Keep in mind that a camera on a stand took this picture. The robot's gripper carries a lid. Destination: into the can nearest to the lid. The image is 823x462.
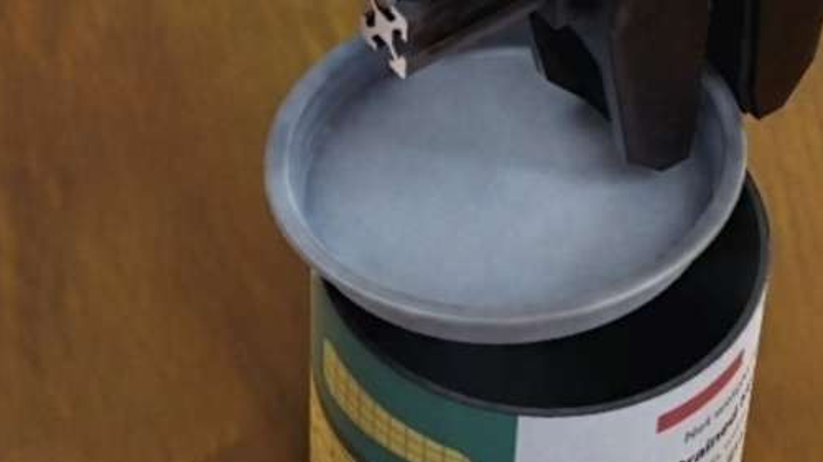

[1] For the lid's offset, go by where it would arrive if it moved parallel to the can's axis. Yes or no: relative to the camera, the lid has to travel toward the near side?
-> Yes
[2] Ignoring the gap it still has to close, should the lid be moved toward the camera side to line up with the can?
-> Yes
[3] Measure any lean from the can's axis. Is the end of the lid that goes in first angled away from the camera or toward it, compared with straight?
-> toward
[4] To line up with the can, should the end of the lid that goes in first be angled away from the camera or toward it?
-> away
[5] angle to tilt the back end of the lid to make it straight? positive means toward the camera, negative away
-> +5.3°
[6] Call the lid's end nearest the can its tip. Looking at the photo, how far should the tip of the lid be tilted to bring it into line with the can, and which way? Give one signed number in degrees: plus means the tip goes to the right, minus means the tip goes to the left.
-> -5.4°
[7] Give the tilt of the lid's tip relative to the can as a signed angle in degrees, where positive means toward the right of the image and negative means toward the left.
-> +5.4°
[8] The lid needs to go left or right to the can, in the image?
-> Right
